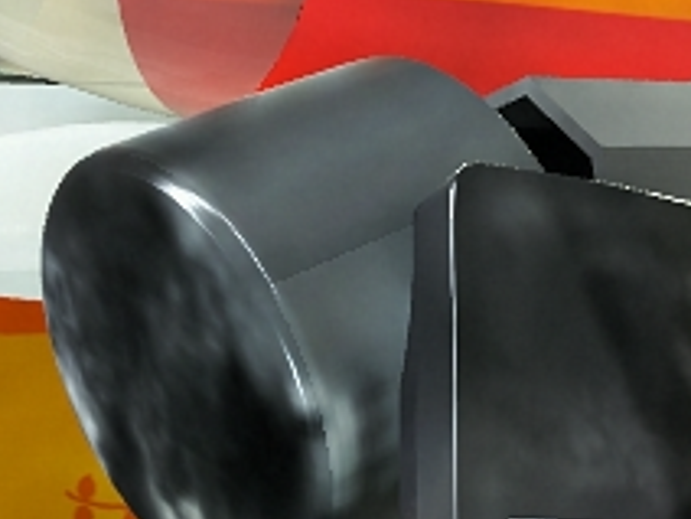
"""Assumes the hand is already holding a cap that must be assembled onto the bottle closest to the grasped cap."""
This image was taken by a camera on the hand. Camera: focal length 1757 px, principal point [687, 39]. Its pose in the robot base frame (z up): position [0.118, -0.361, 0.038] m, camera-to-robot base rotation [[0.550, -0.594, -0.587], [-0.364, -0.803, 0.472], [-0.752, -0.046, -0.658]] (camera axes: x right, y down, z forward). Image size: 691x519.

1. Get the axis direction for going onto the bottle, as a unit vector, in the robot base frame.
[0.00, 0.00, -1.00]

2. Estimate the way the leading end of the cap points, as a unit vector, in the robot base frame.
[0.10, 0.30, -0.95]

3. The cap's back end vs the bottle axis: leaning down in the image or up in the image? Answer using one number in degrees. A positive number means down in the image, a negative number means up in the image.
18

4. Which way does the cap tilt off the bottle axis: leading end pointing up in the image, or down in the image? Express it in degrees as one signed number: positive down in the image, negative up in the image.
-18

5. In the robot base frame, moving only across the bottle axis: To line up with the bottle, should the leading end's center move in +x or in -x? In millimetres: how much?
+x, 0.4 mm

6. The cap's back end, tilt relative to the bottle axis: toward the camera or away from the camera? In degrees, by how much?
Toward, 4 degrees

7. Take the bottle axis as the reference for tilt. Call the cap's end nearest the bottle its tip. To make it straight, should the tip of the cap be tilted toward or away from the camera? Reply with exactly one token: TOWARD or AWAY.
TOWARD

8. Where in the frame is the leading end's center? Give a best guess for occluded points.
[441, 261]

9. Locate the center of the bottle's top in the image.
[511, 255]

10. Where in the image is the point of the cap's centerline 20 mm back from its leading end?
[222, 362]

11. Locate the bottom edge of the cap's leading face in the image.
[501, 466]

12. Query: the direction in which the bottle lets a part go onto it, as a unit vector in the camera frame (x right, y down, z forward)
[0.75, 0.05, 0.66]

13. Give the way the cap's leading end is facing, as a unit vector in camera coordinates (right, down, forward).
[0.66, -0.26, 0.71]

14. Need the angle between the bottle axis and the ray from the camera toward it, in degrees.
54 degrees

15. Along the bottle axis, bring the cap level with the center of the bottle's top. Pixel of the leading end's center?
[508, 258]
